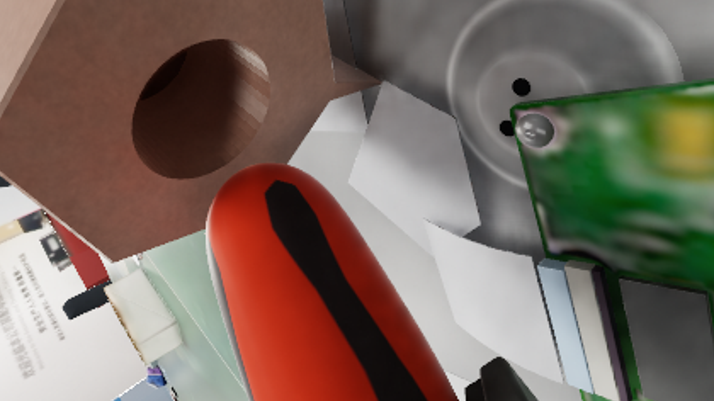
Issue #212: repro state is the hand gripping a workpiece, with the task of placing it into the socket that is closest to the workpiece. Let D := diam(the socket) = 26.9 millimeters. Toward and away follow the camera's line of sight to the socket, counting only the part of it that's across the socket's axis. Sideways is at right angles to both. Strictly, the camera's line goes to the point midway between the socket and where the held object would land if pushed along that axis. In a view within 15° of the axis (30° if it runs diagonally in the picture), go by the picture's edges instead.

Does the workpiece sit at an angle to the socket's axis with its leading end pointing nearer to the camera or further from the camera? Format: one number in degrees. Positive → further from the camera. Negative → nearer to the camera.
2
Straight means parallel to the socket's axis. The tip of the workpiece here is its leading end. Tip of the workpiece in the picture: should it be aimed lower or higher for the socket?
lower
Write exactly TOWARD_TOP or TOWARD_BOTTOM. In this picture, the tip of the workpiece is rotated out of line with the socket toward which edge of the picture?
TOWARD_TOP
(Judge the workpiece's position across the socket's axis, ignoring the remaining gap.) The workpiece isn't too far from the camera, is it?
Yes, it is.
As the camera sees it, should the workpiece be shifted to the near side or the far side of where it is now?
the near side
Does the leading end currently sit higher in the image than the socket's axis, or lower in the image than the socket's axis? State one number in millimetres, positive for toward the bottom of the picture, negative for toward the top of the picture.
3.7
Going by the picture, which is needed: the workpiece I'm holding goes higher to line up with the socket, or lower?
higher
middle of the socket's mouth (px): (208, 114)
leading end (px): (251, 183)
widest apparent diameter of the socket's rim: 158 px
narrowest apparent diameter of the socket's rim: 117 px
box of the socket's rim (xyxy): [131, 39, 270, 179]
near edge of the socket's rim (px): (159, 66)
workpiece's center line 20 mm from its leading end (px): (293, 271)
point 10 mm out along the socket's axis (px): (241, 144)
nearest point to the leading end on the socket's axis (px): (228, 133)
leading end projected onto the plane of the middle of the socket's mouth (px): (232, 165)
